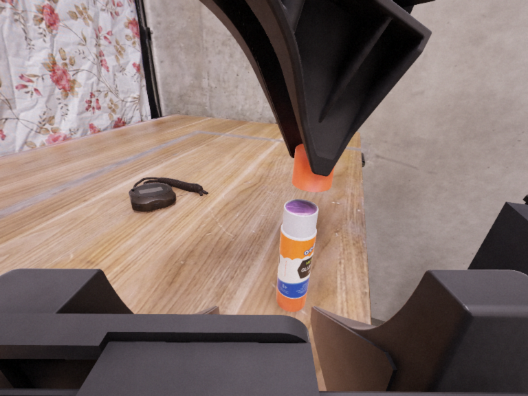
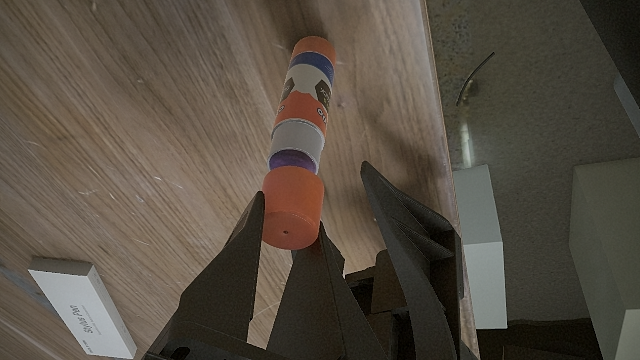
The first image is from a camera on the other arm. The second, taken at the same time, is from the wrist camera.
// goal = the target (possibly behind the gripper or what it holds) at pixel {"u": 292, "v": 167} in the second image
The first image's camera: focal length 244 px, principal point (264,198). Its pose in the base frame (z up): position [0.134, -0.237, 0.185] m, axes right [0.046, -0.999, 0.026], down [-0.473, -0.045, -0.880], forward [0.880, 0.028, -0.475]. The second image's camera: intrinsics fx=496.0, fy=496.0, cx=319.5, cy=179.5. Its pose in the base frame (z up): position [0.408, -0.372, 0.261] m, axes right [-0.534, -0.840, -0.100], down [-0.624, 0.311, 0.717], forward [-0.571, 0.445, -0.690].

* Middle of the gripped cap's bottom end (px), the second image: (293,187)
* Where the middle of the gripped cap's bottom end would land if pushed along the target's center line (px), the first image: (308,205)
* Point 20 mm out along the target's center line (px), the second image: (286,198)
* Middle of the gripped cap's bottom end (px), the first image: (311,183)
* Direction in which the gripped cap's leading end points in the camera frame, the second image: [0.09, -0.73, 0.68]
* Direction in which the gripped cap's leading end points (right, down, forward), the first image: [-0.03, 0.87, 0.49]
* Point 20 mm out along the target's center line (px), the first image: (304,181)
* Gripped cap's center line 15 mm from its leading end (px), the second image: (288,213)
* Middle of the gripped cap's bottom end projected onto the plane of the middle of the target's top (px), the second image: (298,159)
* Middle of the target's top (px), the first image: (301,206)

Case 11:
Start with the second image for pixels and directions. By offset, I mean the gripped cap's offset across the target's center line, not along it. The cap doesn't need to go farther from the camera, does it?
Yes, it does.

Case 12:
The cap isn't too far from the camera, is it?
No, it isn't.
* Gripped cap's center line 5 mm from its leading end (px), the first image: (312,176)
